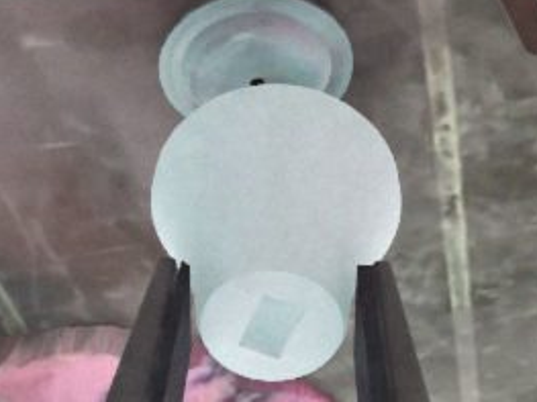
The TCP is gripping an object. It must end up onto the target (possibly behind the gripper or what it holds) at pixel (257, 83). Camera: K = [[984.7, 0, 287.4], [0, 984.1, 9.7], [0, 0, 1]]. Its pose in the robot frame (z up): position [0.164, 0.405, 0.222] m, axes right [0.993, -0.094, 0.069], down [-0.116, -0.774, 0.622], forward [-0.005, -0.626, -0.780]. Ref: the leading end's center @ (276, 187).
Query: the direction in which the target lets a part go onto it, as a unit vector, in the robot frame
[0.00, 0.00, -1.00]

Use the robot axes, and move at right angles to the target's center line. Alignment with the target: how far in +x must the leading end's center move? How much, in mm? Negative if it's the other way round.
-2.4

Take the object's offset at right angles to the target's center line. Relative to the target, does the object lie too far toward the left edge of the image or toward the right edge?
It lies too far toward the right edge.

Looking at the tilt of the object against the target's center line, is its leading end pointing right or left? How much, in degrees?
Right, 3.9 deg

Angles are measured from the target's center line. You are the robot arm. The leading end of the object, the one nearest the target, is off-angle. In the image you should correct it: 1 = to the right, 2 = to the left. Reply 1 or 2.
2

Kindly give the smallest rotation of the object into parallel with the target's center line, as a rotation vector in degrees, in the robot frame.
[14, 3, 0]

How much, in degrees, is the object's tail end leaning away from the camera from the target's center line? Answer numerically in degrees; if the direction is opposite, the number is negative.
-13.9

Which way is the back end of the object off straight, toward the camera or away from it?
Toward the camera, by 13.9°.

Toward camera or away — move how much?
7.6 mm toward the camera.

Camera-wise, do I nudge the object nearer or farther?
nearer

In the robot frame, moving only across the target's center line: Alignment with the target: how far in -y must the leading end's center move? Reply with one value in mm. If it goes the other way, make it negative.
-7.8

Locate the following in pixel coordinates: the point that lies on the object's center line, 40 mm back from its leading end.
(272, 302)

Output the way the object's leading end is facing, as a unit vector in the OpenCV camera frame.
[0.01, -0.42, 0.91]

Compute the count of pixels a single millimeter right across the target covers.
3.9

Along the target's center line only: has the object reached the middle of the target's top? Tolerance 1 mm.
No

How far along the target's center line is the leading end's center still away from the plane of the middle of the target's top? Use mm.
28.5 mm

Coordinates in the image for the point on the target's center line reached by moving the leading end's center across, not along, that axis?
(262, 166)

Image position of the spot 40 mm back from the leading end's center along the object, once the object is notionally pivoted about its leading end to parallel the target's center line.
(288, 334)

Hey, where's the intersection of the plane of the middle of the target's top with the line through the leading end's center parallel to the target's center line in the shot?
(270, 104)
